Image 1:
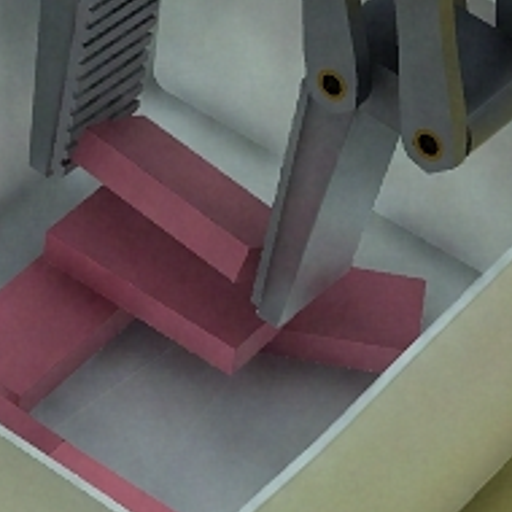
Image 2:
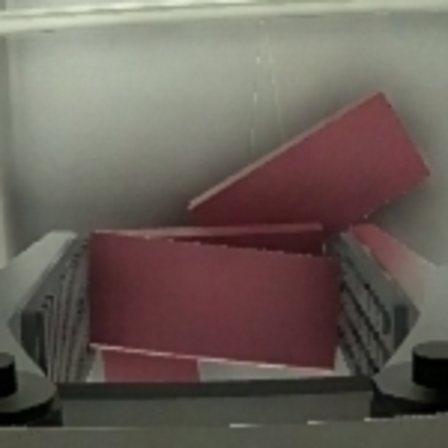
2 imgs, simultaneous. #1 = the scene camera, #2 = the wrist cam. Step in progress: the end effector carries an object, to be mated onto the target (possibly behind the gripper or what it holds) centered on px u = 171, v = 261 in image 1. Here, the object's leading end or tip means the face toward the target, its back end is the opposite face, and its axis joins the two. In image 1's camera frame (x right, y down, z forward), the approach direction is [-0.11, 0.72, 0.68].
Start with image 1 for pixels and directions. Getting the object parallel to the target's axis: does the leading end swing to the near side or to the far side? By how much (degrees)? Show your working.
If it were straight, the object would be seen about 46° from end-on
It's seen about 68° from end-on
Its back end leans 68 - 46 = 22° to the far side, so its leading end points to the near side
Answer: far side, 22°
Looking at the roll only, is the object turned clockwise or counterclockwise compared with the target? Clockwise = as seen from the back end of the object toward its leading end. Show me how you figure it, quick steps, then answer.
Across its leading end, its midline runs from (96, 150) to (267, 277)
Matched to the target, that would run from (85, 152) to (277, 274)
So it's rolled about 9° clockwise
Answer: clockwise
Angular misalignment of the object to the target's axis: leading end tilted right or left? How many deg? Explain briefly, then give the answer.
Leading end at (180, 213)
10 mm back along its center line: (200, 166)
If it were straight, that would be at (185, 174)
The difference has a component of 13.1 px right
At about 5.43 px/mm, that's 13.1 / 5.43 = 2.4 mm
Its back end leans asin(2.4 / 10) = 14° that way, so its leading end points left
Answer: left, 14°
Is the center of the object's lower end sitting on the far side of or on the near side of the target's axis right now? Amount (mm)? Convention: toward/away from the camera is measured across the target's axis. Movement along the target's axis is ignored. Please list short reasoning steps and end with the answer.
Image 1: leading end at (180, 213), target at (171, 261)
Image 2: leading end at (211, 306), target at (209, 285)
Let g be the gap along the axis, d the offset away from image 1's camera, and s the offset to the right in image 1
s ≈ 0.4 mm
In image 1 it looks 9.2 mm out along the axis: 0.71 g + 0.71 d = 9.2
In image 2 it looks 3.8 mm out along the axis: 0.29 g - 0.76 d - 0.58 s = 3.8
Solving: g = 13.2 mm, d = -0.3 mm
Answer: near side, 0.3 mm
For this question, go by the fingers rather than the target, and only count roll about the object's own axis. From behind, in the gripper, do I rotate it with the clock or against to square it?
against
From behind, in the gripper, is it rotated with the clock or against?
with
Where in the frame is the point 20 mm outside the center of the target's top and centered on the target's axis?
(182, 185)
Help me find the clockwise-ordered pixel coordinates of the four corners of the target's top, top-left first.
(43, 231), (110, 176), (300, 292), (235, 351)
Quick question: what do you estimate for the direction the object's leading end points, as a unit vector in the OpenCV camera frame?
[-0.37, 0.86, 0.36]
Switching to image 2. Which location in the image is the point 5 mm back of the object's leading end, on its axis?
(211, 302)
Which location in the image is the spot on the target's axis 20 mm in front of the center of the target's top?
(208, 318)
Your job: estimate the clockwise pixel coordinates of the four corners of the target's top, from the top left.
(90, 238), (325, 229), (327, 328), (98, 338)
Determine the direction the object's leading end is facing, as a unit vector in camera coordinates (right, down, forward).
[-0.08, 0.31, 0.95]
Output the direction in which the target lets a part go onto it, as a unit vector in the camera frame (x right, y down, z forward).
[-0.08, -0.12, 0.99]
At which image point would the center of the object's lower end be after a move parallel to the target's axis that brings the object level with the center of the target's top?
(212, 285)
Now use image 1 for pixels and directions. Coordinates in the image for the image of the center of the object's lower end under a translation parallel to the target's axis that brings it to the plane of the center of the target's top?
(173, 262)
